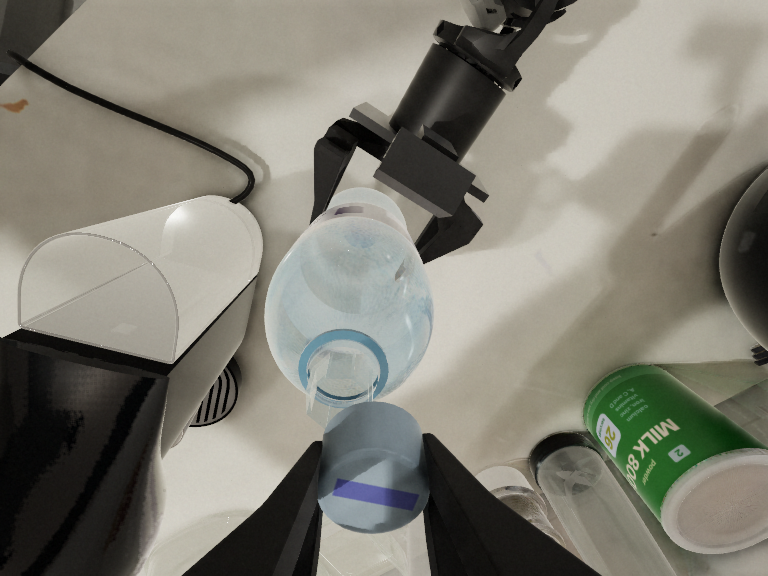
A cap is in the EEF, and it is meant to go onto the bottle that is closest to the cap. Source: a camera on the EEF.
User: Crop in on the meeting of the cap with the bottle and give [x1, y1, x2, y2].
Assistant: [230, 270, 480, 520]
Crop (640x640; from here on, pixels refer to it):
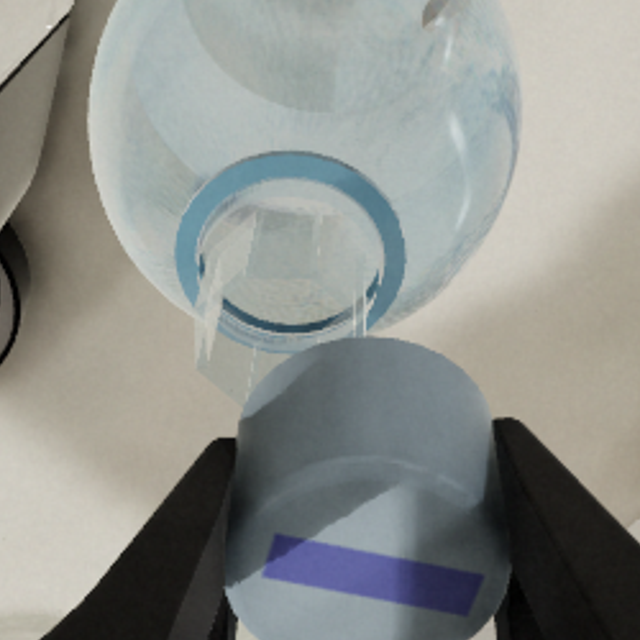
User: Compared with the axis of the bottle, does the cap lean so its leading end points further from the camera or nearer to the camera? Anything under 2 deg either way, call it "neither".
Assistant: neither
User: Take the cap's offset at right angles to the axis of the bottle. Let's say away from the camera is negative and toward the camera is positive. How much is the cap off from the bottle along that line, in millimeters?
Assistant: -1.4 mm
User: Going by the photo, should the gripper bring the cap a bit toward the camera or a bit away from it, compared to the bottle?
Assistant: A bit toward the camera, 1.4 mm.
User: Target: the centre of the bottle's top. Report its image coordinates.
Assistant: (280, 341)
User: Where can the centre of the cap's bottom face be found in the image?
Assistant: (366, 443)
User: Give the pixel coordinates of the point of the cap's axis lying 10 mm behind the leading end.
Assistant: (367, 516)
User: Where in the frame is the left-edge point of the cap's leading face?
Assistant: (236, 438)
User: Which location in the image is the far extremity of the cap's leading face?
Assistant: (357, 540)
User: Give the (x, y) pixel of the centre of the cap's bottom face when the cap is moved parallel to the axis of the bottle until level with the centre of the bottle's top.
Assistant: (365, 355)
